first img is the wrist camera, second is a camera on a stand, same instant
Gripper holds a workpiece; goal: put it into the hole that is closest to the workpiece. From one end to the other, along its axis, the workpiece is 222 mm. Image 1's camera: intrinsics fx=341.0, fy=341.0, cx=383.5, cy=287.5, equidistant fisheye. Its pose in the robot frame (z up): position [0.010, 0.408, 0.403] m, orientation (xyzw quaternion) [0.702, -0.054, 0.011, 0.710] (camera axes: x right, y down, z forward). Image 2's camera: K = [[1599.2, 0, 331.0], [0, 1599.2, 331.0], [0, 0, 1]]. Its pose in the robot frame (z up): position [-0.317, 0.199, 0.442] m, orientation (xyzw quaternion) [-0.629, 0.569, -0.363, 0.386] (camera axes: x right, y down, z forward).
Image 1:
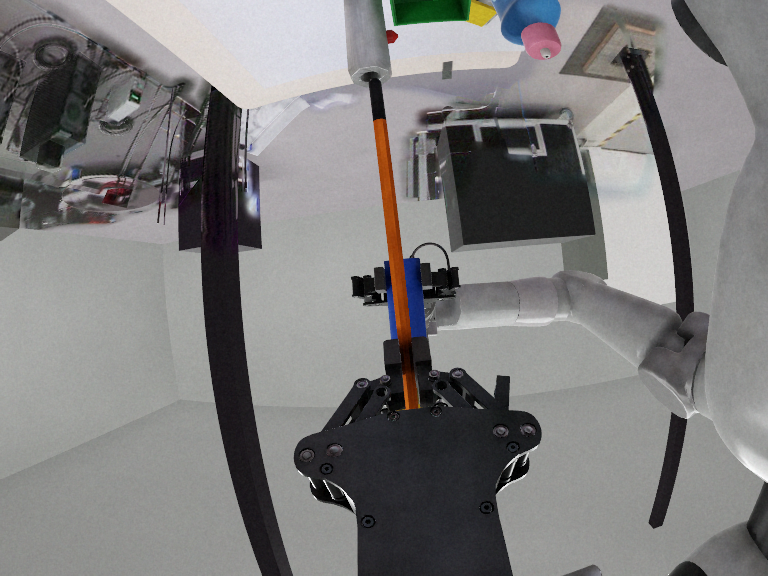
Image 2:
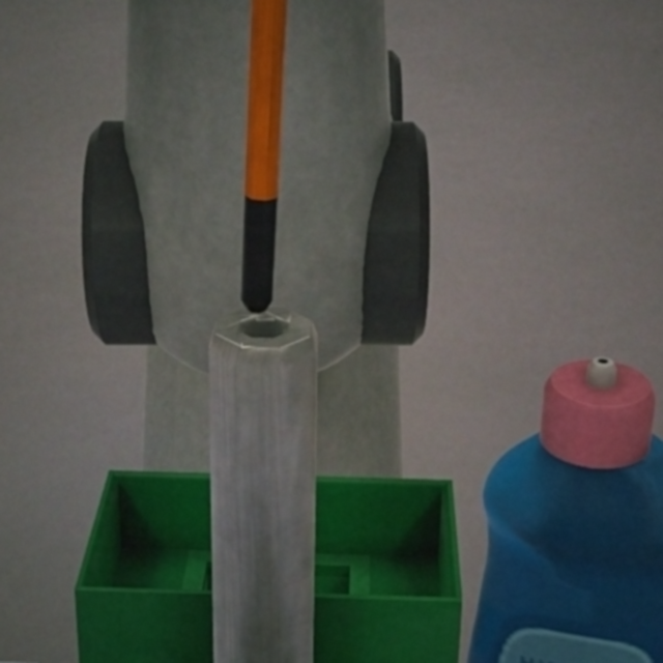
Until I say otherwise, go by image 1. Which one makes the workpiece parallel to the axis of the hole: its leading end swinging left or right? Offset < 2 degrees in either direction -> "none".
none
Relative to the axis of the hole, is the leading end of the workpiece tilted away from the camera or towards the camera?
Towards
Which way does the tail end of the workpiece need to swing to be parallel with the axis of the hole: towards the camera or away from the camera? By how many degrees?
Towards, 2 degrees
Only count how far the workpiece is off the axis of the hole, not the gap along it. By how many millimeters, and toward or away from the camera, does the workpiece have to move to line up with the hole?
1.9 mm away from the camera.
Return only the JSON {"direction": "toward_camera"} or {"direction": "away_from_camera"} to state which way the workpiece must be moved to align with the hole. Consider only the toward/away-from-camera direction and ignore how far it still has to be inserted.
{"direction": "away_from_camera"}
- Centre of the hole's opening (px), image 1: [370, 77]
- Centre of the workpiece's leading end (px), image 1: [374, 79]
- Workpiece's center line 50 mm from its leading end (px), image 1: [384, 159]
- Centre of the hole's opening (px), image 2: [263, 326]
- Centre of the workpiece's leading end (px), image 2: [256, 310]
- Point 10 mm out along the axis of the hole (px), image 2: [263, 285]
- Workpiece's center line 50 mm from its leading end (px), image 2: [265, 94]
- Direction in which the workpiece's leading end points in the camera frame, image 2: [-0.06, 0.90, 0.43]
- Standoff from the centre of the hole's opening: 3.0 mm
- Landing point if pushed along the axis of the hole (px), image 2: [256, 322]
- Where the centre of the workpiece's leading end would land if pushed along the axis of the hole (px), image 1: [373, 75]
